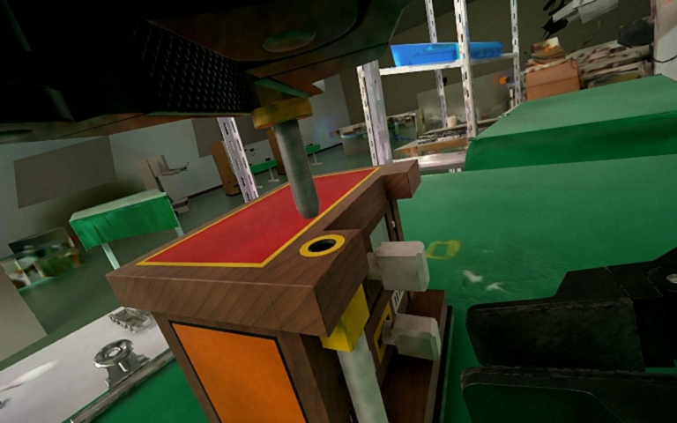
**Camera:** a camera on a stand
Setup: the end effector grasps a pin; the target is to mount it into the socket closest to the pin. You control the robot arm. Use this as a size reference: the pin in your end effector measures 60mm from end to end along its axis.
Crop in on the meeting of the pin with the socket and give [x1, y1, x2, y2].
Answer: [190, 70, 430, 310]
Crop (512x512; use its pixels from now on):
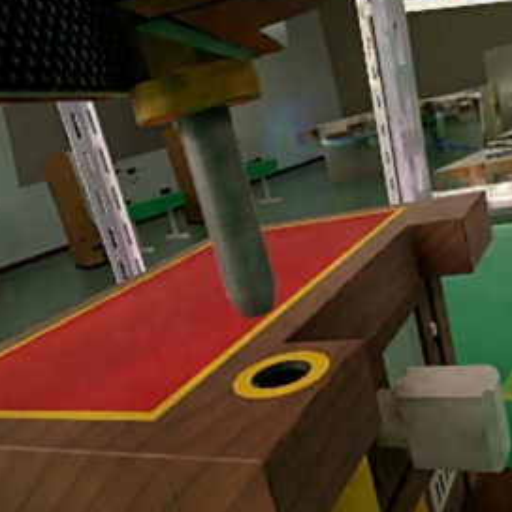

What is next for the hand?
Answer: Shift the pin 0.7 mm to the right and 3.2 mm further from the camera. Then push it straight in.

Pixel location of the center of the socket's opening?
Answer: [281, 373]

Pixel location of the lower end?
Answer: [258, 313]

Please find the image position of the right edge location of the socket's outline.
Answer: [307, 365]

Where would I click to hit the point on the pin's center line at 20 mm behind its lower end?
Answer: [212, 147]

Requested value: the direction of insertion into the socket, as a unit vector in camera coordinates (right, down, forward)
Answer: [0.24, 0.93, 0.30]

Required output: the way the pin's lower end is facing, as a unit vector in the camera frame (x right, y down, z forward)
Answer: [0.23, 0.93, 0.28]

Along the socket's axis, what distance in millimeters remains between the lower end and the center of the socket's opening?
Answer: 9.8 mm

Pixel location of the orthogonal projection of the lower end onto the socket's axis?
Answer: [261, 304]

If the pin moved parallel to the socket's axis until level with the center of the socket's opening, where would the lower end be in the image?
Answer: [278, 384]
